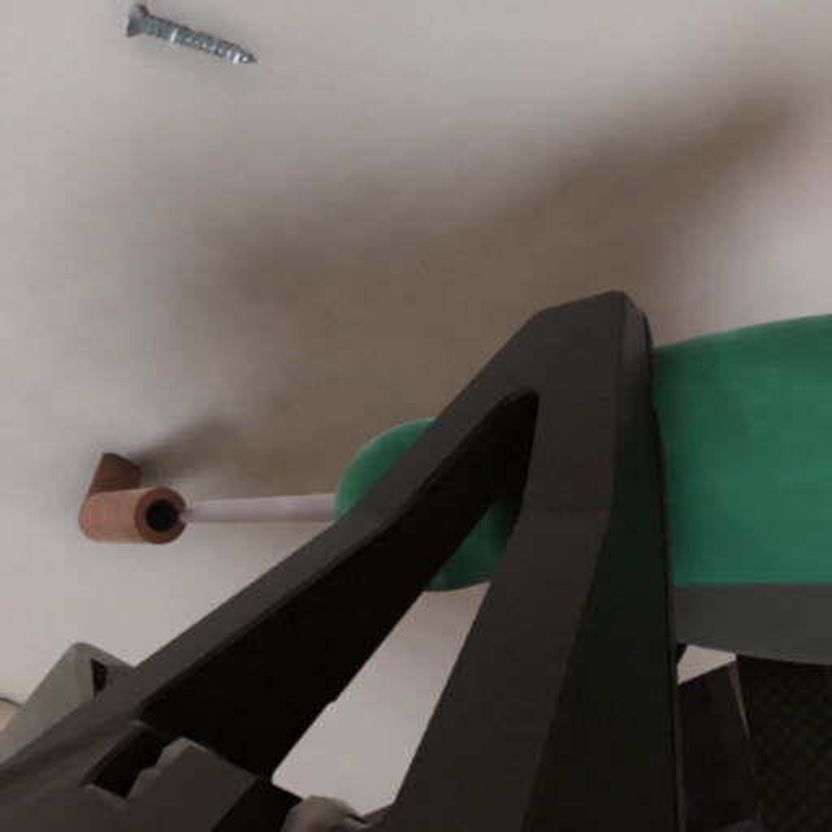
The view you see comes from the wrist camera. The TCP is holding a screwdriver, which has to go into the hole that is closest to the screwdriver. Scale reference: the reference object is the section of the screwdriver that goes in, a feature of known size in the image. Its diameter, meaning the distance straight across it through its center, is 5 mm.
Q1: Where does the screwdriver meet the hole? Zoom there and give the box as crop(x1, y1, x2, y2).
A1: crop(80, 430, 250, 600)
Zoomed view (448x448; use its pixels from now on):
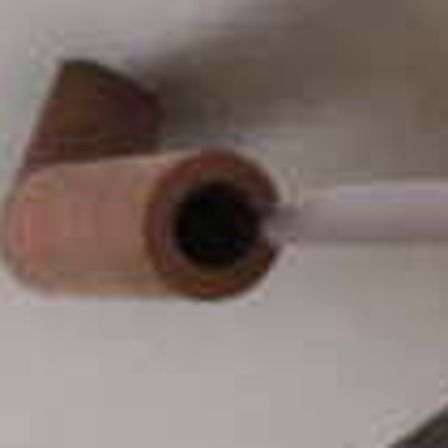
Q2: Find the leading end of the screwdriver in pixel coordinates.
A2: (260, 219)
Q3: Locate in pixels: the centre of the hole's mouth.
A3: (215, 225)
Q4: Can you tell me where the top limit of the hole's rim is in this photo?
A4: (215, 182)
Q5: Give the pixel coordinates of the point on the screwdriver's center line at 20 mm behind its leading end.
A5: (364, 214)
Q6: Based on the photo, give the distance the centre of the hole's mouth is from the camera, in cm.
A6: 22.0 cm
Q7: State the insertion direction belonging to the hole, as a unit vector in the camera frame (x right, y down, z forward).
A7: [-0.64, 0.10, 0.76]
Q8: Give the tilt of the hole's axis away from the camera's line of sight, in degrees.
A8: 23
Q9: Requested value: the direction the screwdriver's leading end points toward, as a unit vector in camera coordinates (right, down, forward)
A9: [-0.64, 0.11, 0.76]
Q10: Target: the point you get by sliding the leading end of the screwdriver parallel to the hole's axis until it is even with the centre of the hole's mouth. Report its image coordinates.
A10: (196, 221)
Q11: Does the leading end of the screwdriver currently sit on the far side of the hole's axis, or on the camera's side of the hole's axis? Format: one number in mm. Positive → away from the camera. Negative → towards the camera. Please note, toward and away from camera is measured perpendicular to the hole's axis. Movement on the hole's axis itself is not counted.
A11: -1.9
